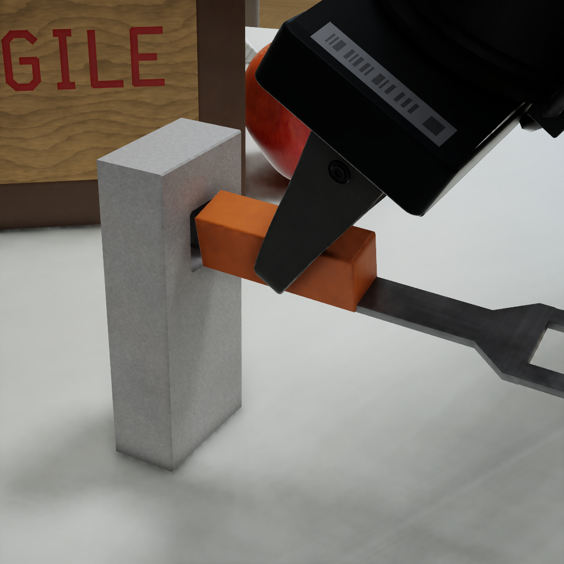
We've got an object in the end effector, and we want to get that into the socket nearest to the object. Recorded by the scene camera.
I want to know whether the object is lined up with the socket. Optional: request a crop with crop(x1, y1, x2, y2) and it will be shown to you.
crop(190, 70, 530, 410)
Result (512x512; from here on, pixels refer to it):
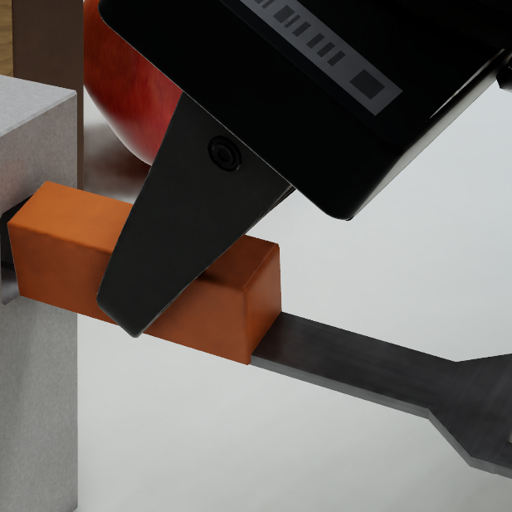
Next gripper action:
Turn the object 15 degrees clockwise, as seen from its rear end. Shift the object 2.2 mm down in the image and 1.9 mm farther from the camera. Then guide it straight in.
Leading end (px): (30, 237)
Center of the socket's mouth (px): (23, 247)
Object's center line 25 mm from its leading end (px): (137, 268)
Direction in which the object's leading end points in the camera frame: [-0.87, -0.27, 0.41]
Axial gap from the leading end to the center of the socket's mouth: 2.3 mm
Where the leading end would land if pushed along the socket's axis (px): (21, 235)
